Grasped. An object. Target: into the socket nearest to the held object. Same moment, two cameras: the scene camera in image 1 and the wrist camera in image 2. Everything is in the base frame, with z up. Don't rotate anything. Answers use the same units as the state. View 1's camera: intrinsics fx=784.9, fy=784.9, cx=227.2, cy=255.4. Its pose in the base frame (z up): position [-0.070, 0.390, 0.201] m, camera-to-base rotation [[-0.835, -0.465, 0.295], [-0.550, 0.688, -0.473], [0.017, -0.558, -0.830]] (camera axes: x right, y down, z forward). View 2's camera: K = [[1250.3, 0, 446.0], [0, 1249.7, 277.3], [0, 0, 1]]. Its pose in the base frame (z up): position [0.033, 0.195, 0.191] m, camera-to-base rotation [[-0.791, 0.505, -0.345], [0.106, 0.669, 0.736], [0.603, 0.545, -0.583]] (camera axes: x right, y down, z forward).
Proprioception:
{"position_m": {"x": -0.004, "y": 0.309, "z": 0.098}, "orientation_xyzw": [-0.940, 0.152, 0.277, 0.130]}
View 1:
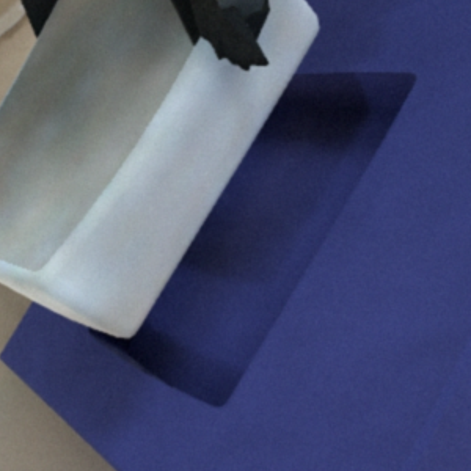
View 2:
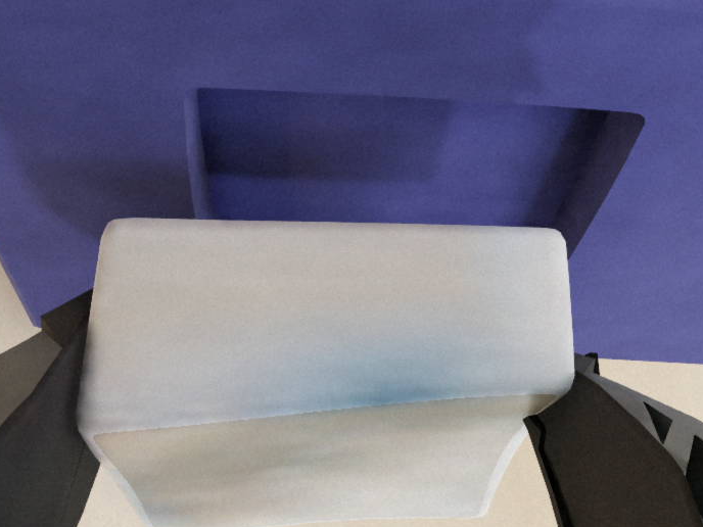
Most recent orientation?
[-0.940, 0.152, 0.277, 0.130]
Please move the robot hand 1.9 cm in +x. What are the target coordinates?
{"x": 0.015, "y": 0.309, "z": 0.098}
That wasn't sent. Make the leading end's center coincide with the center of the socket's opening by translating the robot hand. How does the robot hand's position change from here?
{"x": -0.015, "y": -0.003, "z": -0.007}
